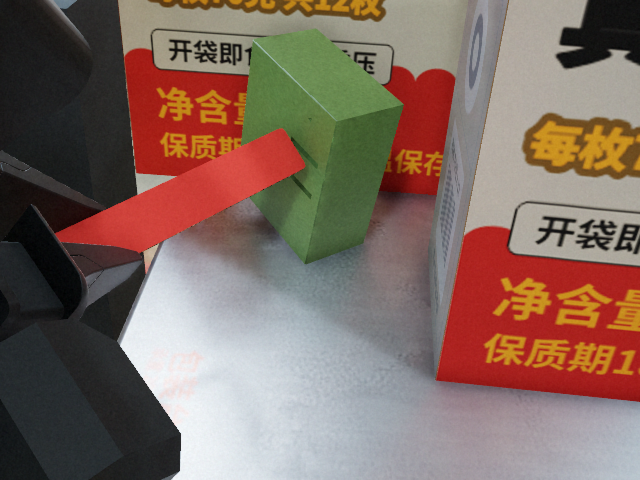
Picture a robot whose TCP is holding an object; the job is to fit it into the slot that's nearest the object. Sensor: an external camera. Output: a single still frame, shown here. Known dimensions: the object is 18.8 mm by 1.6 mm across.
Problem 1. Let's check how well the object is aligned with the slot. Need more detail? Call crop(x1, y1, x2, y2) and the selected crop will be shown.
crop(130, 40, 370, 280)
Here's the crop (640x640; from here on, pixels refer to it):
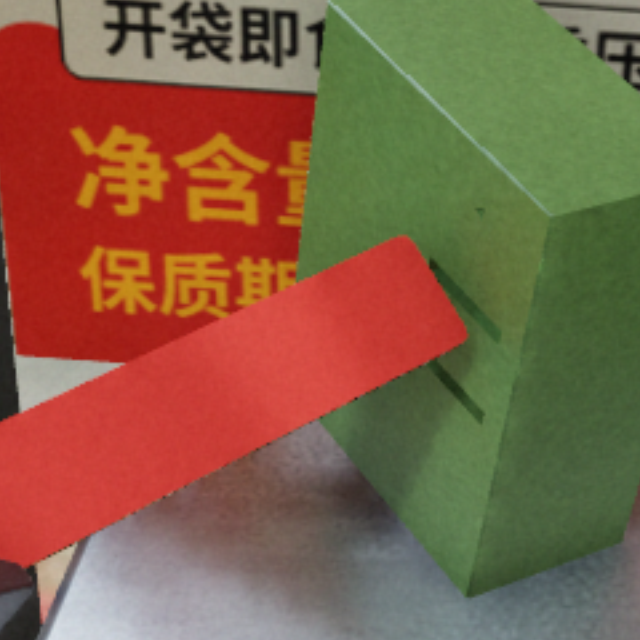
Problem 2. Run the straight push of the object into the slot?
Not yet. Tilt the object's back end 10° toward the top of the picture, pivoting on its leading end. Twist it 31° anticlockwise, as seen from its back end. Move the object 3.0 mm toward the bottom of the picture. Then slide it straight in.
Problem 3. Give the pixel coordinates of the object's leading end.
[437, 286]
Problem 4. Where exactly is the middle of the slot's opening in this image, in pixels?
[464, 300]
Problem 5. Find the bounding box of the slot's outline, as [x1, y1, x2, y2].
[428, 256, 501, 345]
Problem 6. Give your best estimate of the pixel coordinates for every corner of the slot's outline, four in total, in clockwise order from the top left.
[430, 256], [501, 331], [498, 345], [428, 270]
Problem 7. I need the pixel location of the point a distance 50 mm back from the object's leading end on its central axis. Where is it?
[157, 424]
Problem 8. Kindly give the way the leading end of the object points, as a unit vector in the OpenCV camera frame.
[0.76, -0.44, 0.48]
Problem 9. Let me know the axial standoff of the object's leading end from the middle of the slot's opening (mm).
4.1 mm
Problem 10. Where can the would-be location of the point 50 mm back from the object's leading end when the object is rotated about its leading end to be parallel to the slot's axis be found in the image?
[135, 367]
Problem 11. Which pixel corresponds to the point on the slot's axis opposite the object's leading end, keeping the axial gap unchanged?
[441, 306]
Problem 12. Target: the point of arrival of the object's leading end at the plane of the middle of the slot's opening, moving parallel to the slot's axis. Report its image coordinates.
[460, 280]
